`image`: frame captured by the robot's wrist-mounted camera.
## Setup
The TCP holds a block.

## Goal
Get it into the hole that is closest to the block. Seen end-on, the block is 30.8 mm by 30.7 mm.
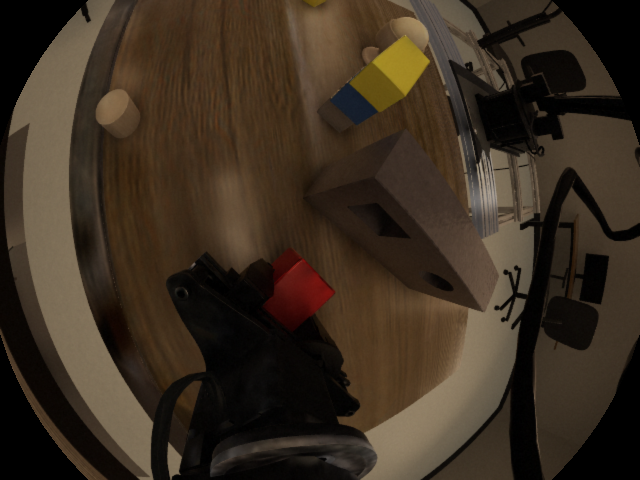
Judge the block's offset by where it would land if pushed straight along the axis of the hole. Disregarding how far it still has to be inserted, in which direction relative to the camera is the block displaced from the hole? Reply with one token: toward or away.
away
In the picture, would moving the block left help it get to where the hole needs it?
No
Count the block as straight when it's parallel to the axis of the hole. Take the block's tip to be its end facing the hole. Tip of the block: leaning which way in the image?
Right
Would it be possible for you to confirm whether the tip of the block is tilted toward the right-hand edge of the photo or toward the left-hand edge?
It is tilted toward the right-hand edge.
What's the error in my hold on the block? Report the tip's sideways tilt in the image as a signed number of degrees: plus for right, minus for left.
13°
